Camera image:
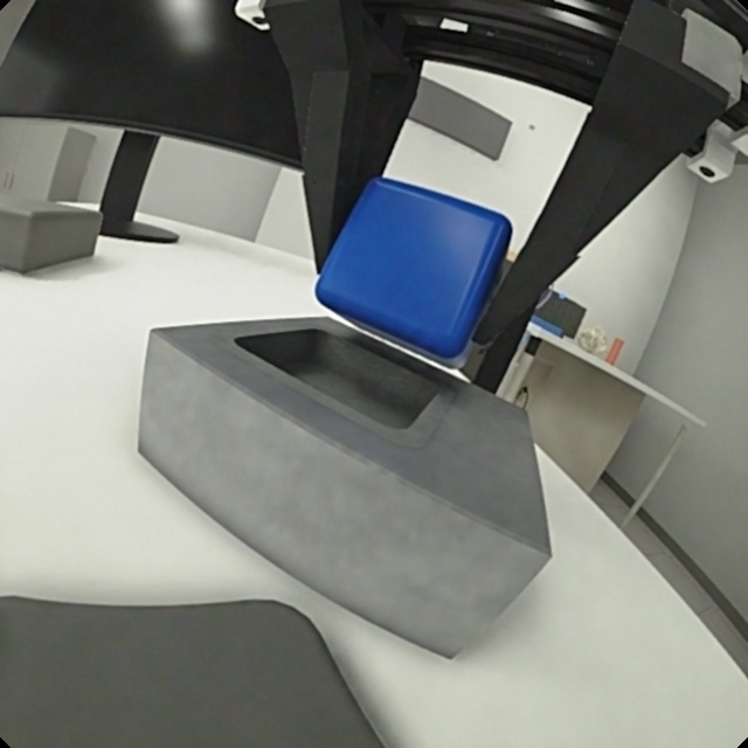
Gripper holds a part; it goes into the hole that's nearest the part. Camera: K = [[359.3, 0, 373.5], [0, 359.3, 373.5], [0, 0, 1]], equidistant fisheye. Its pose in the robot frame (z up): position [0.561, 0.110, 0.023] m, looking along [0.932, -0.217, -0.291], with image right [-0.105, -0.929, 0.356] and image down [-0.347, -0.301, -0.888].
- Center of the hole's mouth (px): (348, 365)
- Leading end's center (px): (392, 340)
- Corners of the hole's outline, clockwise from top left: (225, 338), (319, 327), (443, 387), (402, 435)
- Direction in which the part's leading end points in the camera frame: [-0.42, 0.91, 0.05]
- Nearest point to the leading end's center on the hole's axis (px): (357, 343)
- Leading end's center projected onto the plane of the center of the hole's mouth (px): (384, 359)
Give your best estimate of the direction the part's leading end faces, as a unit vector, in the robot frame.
[-0.23, 0.11, -0.97]
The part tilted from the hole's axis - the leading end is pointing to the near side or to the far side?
Near side
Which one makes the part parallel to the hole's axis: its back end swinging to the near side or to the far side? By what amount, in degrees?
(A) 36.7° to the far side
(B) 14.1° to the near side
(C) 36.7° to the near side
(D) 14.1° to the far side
B
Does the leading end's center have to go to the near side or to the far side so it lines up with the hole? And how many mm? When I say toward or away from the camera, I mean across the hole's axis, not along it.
Near side, 18.5 mm
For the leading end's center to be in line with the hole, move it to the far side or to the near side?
Near side
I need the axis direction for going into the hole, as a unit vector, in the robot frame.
[0.00, 0.00, -1.00]
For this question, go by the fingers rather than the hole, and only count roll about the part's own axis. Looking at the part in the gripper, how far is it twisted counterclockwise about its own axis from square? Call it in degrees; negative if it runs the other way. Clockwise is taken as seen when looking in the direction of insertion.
-0.7
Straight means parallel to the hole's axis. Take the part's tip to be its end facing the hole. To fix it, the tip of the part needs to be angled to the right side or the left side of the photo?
It needs to be angled to the right side.
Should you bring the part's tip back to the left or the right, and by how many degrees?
The right, 3.3°
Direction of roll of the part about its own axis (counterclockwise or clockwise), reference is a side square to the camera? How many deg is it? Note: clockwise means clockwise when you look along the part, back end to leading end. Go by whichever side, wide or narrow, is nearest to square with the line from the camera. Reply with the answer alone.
Clockwise, 14.4°
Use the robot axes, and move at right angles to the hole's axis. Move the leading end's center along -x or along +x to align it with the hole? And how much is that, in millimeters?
-x, 16.5 mm
